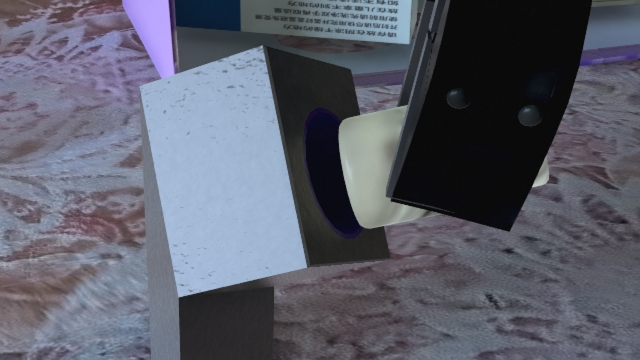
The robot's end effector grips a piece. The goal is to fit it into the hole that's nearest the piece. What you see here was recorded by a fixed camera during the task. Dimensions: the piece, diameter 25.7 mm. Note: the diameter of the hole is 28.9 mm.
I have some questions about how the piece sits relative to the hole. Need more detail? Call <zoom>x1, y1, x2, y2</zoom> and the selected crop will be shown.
<zoom>220, 60, 480, 320</zoom>
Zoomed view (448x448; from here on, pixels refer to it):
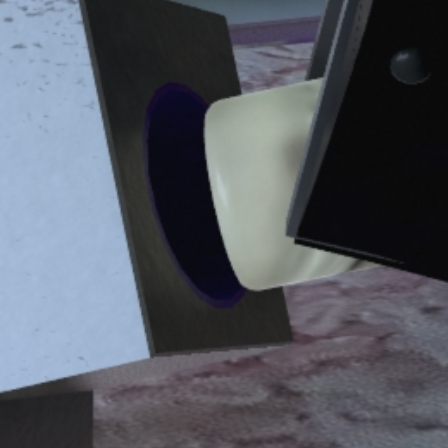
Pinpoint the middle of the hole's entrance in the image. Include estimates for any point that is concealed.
(200,194)
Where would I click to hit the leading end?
(224,198)
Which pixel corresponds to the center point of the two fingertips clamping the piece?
(388,198)
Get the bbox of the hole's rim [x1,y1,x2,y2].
[147, 90, 249, 299]
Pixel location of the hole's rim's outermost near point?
(155,206)
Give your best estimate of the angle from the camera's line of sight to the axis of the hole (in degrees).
66 degrees
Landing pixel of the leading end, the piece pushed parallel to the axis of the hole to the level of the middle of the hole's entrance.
(199,205)
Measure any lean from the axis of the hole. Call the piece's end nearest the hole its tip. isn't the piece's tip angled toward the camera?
yes
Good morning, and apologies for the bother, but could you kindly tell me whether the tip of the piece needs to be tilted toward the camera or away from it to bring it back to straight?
Away
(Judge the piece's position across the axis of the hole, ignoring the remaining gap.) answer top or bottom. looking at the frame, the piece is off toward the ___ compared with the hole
bottom
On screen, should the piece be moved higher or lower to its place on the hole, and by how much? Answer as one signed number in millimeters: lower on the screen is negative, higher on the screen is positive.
+1.3 mm
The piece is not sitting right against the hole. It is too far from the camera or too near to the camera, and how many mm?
Too near to the camera, by 1.3 mm.
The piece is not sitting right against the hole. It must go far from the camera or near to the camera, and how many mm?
Far from the camera, by 1.3 mm.
